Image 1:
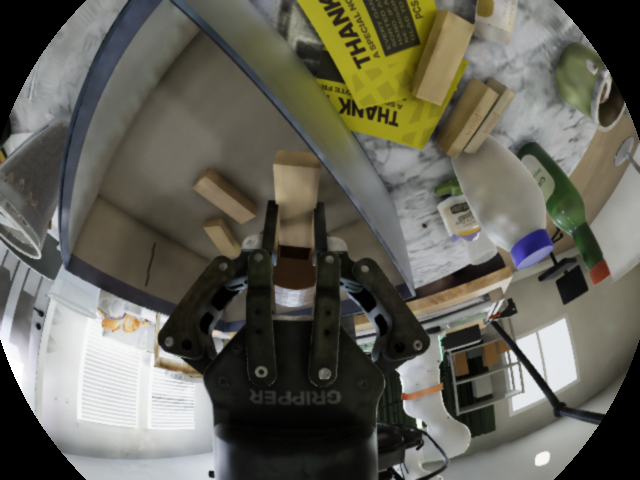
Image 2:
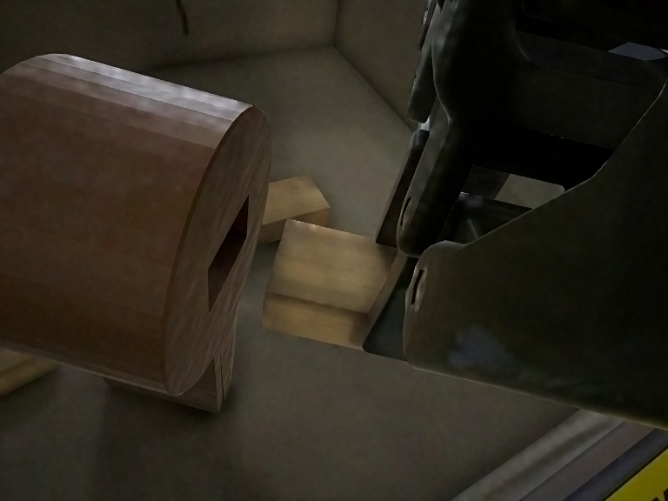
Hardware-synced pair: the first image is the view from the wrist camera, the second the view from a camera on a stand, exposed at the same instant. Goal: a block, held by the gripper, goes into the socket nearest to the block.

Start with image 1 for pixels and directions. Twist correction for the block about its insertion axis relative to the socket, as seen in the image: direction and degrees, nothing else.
counterclockwise 2°
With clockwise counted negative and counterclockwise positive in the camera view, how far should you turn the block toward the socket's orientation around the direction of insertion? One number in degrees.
+2°
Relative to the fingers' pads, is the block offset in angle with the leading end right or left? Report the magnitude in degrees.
0°
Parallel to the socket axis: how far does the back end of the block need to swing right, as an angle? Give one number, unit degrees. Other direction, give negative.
+4
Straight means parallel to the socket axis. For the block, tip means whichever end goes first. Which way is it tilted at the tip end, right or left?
right
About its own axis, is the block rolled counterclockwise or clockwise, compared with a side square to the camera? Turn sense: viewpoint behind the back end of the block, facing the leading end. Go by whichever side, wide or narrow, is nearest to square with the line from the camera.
clockwise
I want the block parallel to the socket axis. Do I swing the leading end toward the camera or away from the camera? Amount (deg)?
1° away
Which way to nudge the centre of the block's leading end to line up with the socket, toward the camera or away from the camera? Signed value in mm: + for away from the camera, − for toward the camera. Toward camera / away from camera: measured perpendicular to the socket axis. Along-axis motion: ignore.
-3.2
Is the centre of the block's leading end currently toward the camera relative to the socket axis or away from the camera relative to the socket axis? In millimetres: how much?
3.2 mm away
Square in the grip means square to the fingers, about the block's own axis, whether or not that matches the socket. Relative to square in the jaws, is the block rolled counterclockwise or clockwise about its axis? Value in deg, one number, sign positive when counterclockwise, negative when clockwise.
-5
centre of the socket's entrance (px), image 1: (295, 250)
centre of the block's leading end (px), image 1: (296, 239)
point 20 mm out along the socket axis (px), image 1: (297, 236)
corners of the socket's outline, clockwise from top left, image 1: (280, 240), (312, 243), (311, 260), (278, 256)
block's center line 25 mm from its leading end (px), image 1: (296, 218)
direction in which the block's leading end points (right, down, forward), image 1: [-0.09, 0.58, 0.81]
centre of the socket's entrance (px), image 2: (229, 251)
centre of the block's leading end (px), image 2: (273, 271)
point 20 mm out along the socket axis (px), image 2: (308, 273)
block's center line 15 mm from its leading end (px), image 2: (331, 284)
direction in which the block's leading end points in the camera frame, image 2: [-0.97, -0.23, -0.06]
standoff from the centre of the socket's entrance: 11.4 mm
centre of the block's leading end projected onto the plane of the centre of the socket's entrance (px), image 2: (230, 259)
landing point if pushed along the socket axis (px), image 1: (295, 246)
